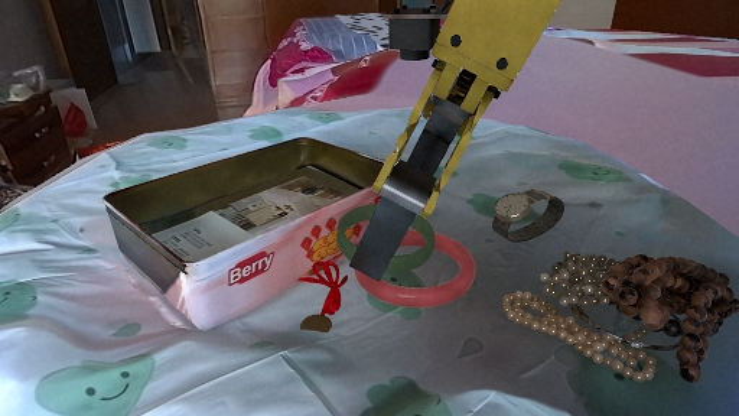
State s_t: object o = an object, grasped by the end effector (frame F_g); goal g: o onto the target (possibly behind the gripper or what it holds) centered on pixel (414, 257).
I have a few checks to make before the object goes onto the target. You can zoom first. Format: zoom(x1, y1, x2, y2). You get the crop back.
zoom(250, 96, 570, 416)
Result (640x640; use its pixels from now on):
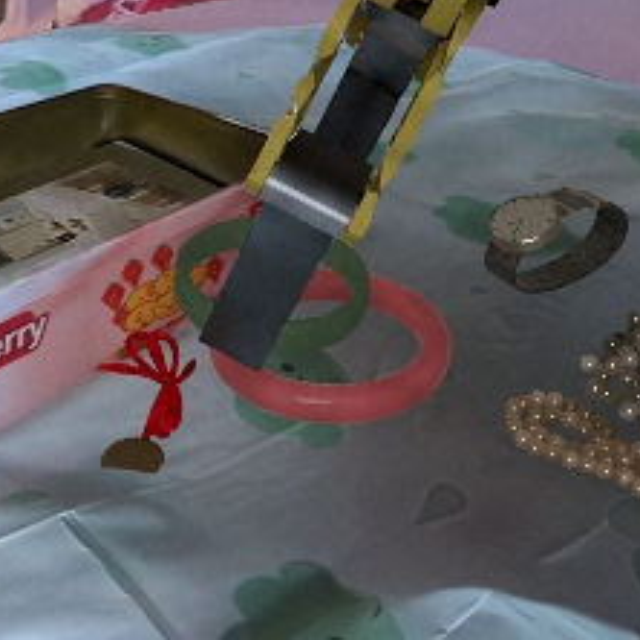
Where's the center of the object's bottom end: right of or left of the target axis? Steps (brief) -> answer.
Bottom at [269, 295], target at [328, 323]
Gap along the axis ≈ 7.4 mm
Pushed straight on, it lands at [269, 312]
Its miss has a component of 59.1 px left
Scale that way ≈ 2.8 px/mm
Offset = 59.1 / 2.8 = 21.1 mm
=> Left
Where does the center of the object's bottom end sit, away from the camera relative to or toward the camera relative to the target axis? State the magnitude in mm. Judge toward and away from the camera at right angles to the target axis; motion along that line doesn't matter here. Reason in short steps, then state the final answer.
Bottom at [269, 295], target at [328, 323]
Gap along the axis ≈ 7.4 mm
Pushed straight on, it lands at [269, 312]
Its miss has a component of 9.9 px away from the camera
Scale that way ≈ 1.52 px/mm
Offset = 9.9 / 1.52 = 6.5 mm
=> 6.5 mm away
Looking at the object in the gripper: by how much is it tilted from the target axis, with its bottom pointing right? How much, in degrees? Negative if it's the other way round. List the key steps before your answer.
Bottom at [269, 295]
10 mm back along its center line: [272, 272]
If it were straight, that would be at [269, 270]
The difference has a component of 3.1 px right
At about 2.84 px/mm, that's 3.1 / 2.84 = 1.1 mm
Its upper end leans asin(1.1 / 10) = 6° that way, so its bottom points left
=> -6
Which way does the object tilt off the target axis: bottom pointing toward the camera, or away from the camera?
Away
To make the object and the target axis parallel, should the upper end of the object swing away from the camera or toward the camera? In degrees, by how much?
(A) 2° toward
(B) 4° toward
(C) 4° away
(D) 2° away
C
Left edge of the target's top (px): [212, 321]
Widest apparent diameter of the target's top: 232 px
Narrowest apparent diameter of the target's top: 128 px
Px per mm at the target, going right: 2.8
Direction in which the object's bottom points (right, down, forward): [-0.09, 0.85, 0.52]
